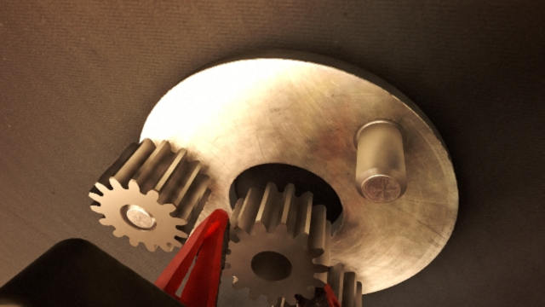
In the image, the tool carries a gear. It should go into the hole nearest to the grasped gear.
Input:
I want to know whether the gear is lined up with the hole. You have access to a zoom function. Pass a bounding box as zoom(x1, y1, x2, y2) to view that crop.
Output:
zoom(160, 80, 380, 300)
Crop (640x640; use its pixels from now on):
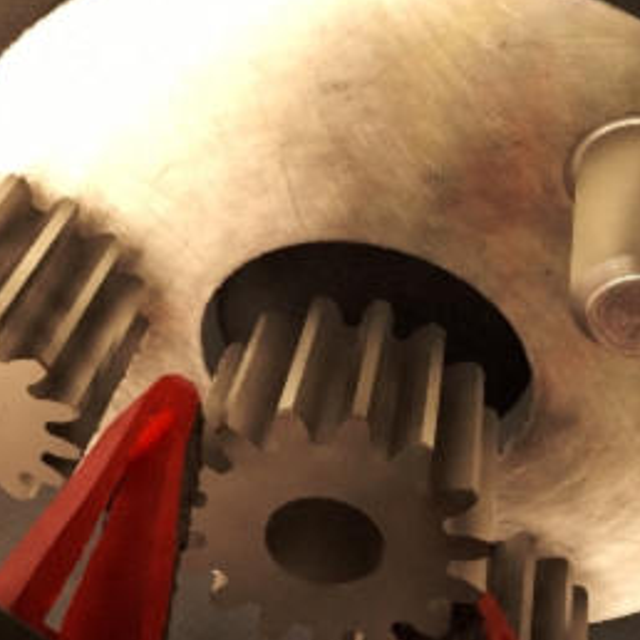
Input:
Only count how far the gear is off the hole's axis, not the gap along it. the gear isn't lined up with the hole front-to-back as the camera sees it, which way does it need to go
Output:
forward, toward the camera
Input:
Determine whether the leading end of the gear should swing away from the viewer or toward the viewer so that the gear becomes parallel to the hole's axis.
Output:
toward
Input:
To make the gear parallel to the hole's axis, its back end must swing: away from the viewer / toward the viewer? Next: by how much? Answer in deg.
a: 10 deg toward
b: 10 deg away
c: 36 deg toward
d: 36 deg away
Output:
b
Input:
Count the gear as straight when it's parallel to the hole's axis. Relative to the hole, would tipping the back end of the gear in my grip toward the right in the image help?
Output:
No
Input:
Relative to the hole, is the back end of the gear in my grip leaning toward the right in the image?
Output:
Yes
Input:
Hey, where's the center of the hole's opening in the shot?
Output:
[361, 373]
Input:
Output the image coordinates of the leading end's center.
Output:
[353, 414]
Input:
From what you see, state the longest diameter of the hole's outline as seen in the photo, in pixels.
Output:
338 px
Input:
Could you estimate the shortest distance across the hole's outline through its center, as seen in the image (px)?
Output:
228 px
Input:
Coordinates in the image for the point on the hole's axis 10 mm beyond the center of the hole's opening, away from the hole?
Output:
[348, 424]
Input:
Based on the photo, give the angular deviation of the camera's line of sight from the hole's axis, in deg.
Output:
48 deg
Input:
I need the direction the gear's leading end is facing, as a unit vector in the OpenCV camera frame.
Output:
[0.16, -0.46, 0.87]
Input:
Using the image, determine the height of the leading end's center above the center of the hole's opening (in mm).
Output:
5 mm
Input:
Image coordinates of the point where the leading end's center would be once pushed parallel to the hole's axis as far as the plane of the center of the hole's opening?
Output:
[360, 387]
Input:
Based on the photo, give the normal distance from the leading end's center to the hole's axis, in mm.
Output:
3 mm
